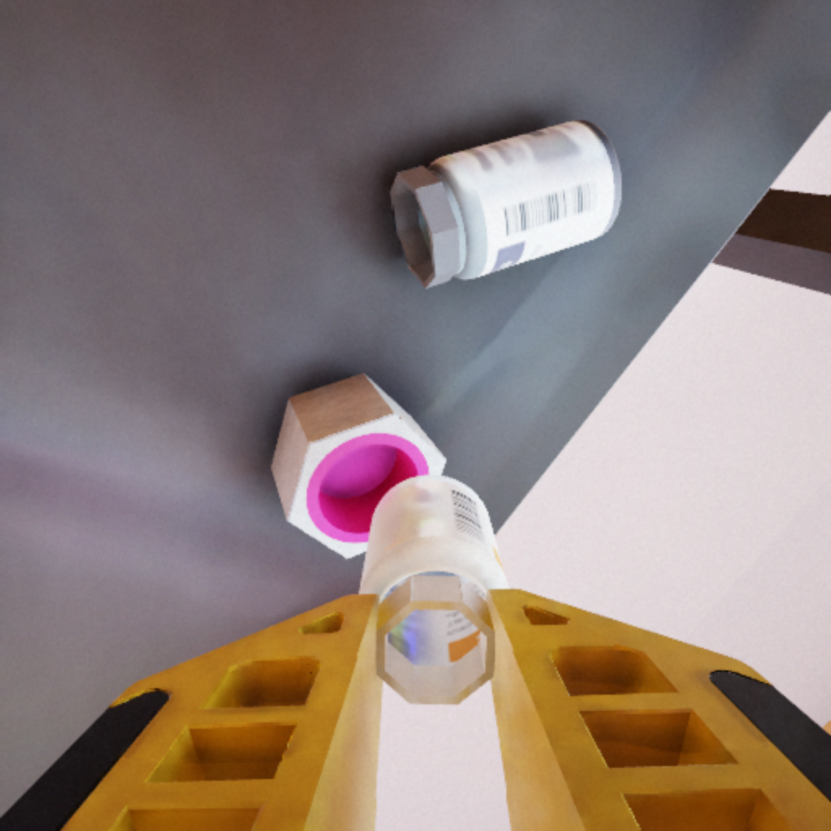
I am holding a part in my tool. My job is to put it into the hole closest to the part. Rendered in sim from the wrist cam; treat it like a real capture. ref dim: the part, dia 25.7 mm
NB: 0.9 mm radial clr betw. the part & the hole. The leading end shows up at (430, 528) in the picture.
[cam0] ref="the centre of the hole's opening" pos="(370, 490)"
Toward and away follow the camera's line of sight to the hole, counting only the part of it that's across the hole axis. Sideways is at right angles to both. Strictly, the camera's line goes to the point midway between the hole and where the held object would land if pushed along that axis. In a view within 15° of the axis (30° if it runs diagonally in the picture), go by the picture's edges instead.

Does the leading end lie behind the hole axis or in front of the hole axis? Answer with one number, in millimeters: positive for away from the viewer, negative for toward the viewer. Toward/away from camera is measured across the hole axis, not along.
-5.9
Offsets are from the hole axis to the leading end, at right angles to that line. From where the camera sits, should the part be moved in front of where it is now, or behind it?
behind
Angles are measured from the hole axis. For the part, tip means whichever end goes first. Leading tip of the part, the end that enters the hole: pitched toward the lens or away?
Away
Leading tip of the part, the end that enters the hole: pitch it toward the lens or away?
Toward the lens
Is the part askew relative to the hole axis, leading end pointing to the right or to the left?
right
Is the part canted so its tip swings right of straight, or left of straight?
Right
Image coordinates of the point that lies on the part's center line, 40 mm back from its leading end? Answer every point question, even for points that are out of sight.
(435, 645)
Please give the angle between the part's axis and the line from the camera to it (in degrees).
26 degrees
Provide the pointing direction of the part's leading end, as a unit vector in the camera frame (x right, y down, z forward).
[0.00, -0.25, 0.97]
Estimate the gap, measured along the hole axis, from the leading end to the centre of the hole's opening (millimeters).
30.8 mm
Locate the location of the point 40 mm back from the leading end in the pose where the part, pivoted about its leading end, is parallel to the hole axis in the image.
(524, 674)
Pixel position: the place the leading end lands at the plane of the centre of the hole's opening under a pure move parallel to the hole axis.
(386, 459)
